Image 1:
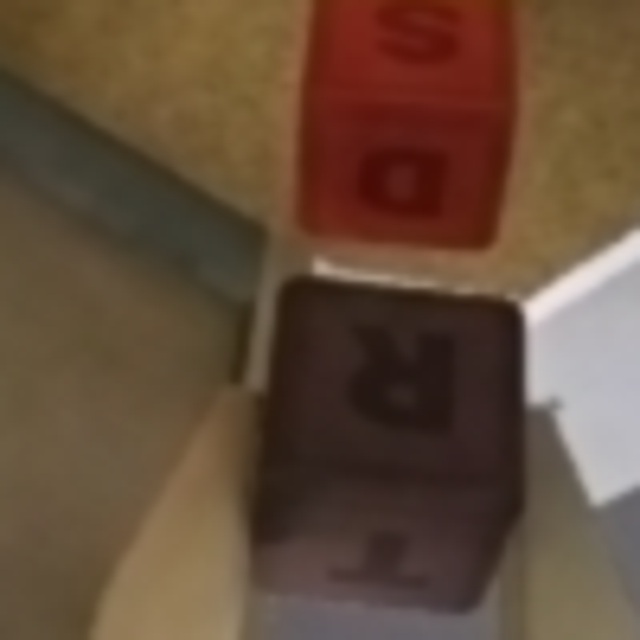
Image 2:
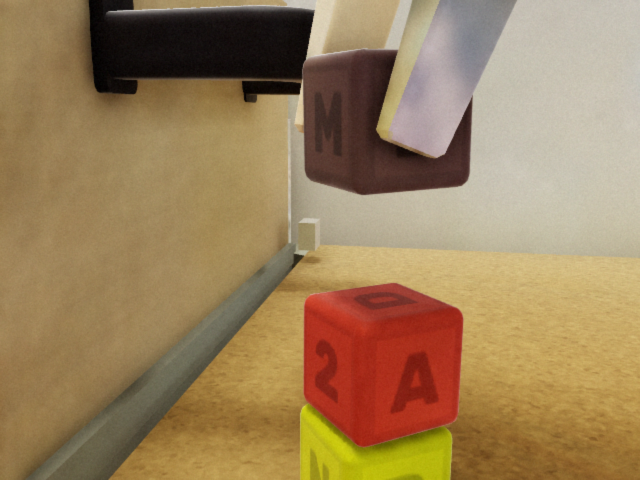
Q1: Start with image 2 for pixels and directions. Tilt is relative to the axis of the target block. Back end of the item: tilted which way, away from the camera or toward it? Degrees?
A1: Toward the camera, 2°
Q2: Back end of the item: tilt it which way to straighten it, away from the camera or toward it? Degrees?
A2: Away from the camera, 2°
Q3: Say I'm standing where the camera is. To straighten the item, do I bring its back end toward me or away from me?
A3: Away
